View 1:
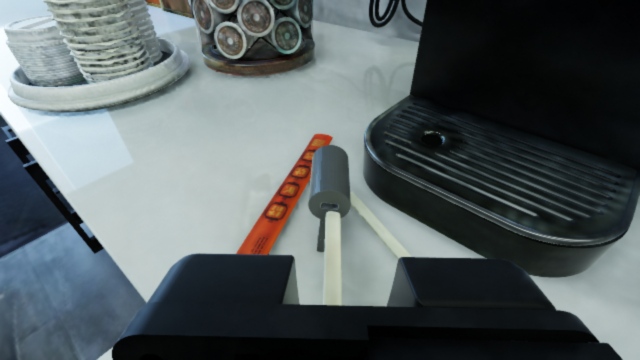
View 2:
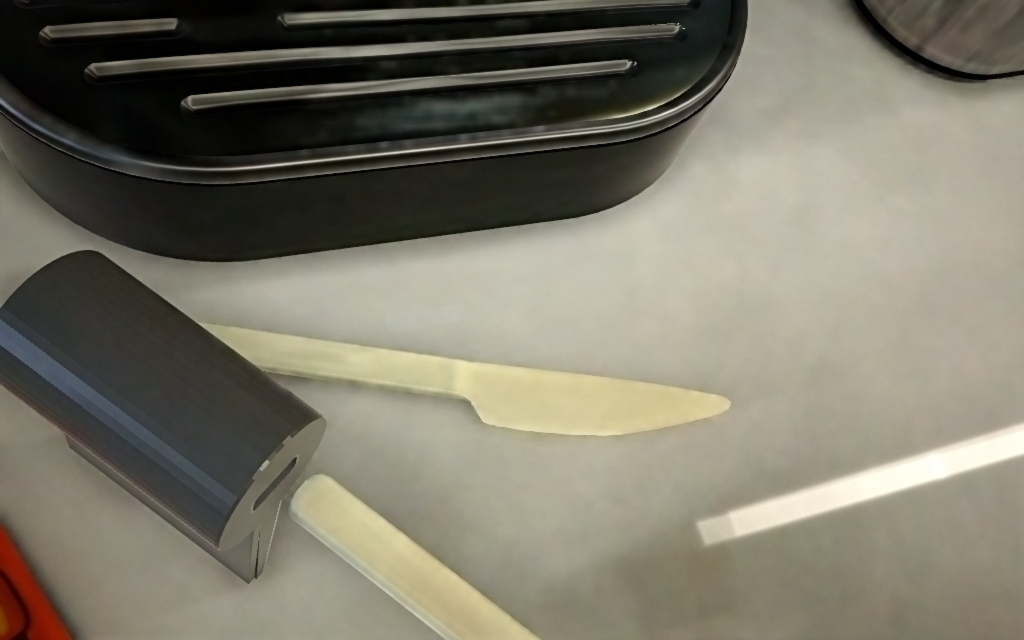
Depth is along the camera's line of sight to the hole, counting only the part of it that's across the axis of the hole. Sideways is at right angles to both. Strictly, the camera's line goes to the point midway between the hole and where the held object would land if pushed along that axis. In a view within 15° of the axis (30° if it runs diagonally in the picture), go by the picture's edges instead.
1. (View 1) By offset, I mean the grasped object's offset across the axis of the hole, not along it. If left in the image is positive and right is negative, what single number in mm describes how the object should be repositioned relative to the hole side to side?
+2 mm
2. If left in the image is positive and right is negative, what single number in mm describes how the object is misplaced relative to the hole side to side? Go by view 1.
-2 mm
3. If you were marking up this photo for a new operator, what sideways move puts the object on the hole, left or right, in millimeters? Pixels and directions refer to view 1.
Left, 2 mm
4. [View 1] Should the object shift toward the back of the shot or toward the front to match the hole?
Toward the front
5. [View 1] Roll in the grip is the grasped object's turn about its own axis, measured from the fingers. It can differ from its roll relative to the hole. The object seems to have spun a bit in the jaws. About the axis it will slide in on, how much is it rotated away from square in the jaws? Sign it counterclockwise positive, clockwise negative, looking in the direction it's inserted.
-8°
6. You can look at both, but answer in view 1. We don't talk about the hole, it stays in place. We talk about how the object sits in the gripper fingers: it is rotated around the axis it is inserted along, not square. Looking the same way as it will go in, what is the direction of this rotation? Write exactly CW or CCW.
CW
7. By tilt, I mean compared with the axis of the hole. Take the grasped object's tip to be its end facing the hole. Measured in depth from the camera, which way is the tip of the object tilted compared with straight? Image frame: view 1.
Toward the camera
